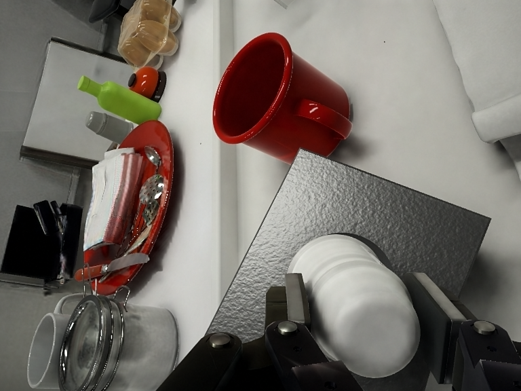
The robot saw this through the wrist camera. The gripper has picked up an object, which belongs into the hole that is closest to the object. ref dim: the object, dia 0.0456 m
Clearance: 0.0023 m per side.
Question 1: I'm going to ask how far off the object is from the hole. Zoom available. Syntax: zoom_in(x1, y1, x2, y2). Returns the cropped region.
zoom_in(250, 130, 480, 360)
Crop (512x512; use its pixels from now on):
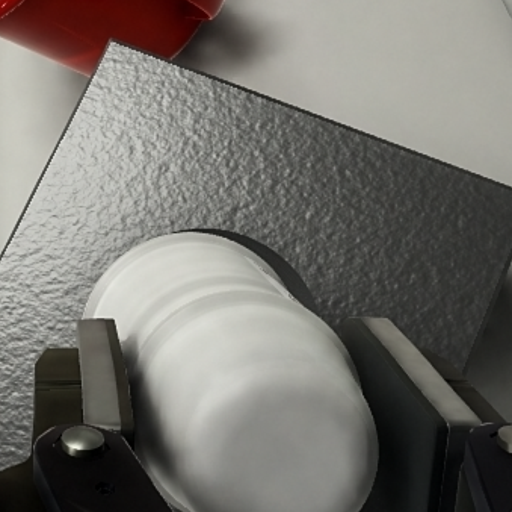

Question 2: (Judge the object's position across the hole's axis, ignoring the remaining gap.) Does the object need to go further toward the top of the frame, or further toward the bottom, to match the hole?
Further toward the top

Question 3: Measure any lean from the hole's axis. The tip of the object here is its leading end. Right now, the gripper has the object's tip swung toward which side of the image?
Left

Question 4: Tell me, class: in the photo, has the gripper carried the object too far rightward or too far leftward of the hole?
It has carried it too far leftward.

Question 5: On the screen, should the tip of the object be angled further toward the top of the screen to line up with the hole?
No

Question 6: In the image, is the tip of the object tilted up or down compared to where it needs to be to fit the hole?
up

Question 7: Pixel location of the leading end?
(188, 341)

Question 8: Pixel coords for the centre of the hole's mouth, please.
(204, 341)

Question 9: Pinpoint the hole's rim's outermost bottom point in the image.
(211, 463)

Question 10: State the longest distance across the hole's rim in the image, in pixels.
238

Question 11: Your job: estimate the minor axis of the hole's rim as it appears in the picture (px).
230

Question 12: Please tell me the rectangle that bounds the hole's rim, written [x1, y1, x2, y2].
[90, 229, 324, 462]

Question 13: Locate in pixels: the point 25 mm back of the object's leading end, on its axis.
(211, 371)

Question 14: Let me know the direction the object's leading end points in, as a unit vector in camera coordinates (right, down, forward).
[0.01, -0.02, 1.00]

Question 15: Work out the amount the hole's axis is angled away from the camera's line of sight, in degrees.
8

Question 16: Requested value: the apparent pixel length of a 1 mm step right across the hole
4.7

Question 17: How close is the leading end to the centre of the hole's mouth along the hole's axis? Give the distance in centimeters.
Unclear from nearly end-on: about 0.00 to 1.90 cm. A look from the side would help.

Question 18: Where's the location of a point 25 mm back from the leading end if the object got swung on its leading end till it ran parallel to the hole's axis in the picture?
(177, 324)

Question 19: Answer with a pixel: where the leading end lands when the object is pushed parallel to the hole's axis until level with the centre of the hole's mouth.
(192, 346)

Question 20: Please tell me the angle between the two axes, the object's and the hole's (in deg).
24
